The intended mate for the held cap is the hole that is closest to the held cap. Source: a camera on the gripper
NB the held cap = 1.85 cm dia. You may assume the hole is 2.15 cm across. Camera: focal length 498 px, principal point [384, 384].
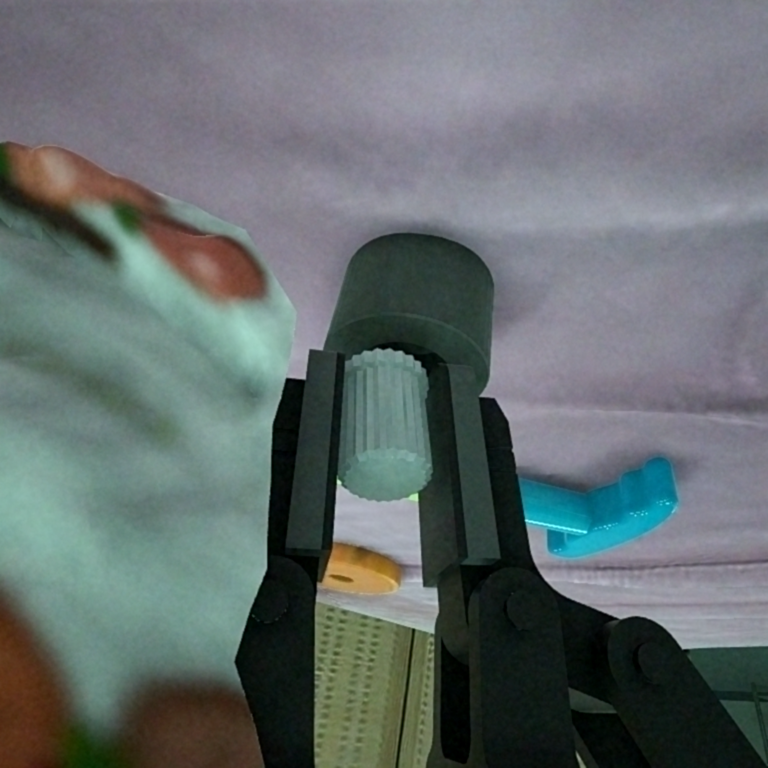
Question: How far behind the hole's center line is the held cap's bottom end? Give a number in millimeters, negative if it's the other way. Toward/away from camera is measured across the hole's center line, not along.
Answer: -9.5
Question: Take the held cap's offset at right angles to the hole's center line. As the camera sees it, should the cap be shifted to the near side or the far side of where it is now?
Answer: the far side
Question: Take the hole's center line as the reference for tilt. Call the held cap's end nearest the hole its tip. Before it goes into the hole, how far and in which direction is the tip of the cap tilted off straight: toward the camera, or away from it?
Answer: 9.8° away from the camera
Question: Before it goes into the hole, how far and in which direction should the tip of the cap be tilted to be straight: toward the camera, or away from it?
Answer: 9.8° toward the camera
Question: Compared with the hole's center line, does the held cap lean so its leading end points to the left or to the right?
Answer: left
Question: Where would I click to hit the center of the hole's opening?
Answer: [404, 372]
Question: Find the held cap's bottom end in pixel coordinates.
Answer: [381, 381]
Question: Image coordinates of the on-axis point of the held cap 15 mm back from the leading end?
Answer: [383, 441]
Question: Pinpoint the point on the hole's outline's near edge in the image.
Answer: [410, 343]
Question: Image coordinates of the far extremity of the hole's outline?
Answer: [398, 397]
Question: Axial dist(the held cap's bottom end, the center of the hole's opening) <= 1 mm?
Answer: no
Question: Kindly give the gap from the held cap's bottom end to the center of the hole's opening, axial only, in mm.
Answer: 10.2
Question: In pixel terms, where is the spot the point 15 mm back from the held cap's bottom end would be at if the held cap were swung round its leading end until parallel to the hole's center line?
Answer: [368, 446]
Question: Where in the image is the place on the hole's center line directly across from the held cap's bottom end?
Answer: [397, 409]
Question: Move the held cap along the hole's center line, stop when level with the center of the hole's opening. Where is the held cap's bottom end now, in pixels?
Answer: [389, 343]
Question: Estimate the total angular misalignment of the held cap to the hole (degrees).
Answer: 13.9
